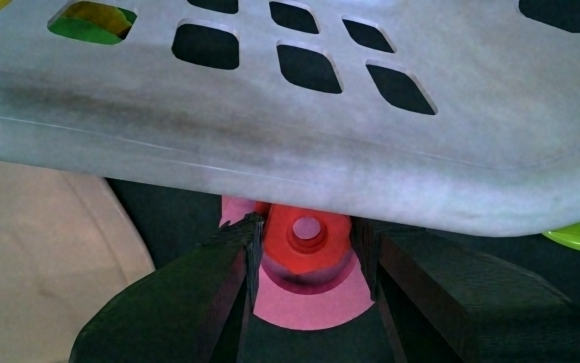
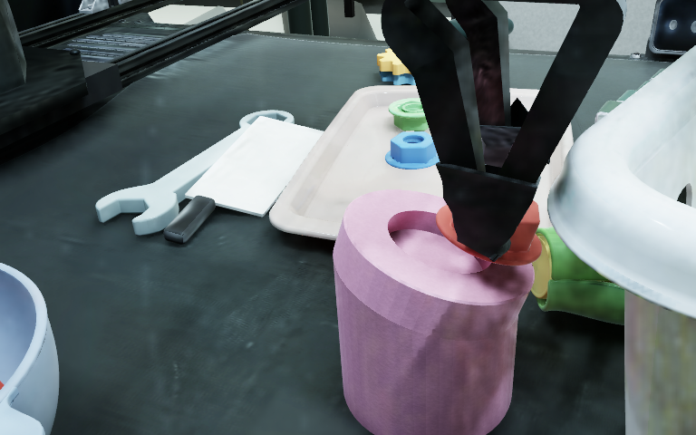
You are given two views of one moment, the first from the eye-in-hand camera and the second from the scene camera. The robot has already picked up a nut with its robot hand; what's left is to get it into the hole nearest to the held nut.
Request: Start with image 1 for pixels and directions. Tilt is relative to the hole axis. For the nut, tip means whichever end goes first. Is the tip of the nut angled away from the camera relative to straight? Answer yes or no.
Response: no
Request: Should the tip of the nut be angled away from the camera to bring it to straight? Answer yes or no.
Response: yes
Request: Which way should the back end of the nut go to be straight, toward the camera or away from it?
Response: Toward the camera, by 2°.
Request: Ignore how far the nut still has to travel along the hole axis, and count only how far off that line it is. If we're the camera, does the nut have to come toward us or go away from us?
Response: away from us
